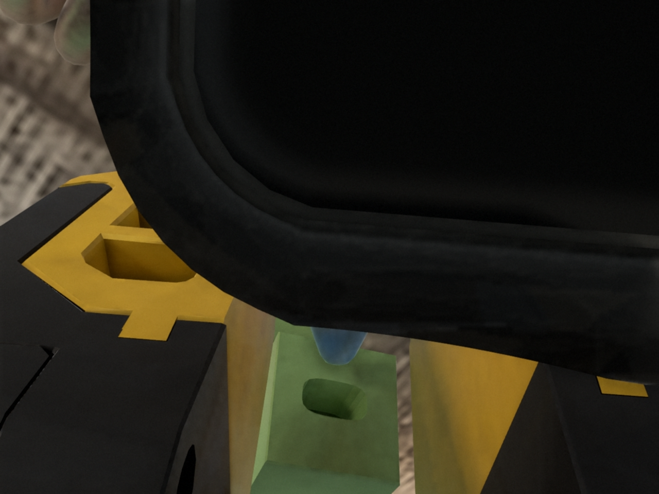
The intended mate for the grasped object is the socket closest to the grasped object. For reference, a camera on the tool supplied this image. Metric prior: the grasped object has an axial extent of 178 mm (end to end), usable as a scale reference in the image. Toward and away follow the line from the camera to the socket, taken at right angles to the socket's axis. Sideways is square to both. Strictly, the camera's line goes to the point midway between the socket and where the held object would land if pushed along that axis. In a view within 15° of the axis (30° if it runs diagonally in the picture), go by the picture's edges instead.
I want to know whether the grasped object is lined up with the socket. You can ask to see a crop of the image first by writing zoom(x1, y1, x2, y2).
zoom(280, 290, 440, 450)
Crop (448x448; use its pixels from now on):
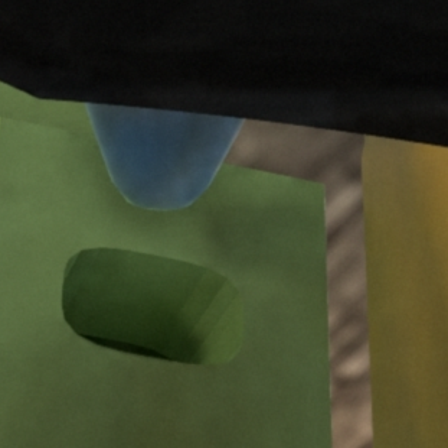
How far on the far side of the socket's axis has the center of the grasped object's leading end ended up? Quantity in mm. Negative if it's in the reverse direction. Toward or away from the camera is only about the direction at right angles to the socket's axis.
5.1
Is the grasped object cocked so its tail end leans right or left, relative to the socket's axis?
Left
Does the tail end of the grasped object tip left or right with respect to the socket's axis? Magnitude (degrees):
15° left
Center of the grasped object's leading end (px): (158, 196)
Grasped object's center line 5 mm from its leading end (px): (161, 155)
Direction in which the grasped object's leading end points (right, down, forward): [-0.04, 0.70, 0.72]
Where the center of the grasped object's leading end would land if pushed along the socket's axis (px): (140, 226)
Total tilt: 15°
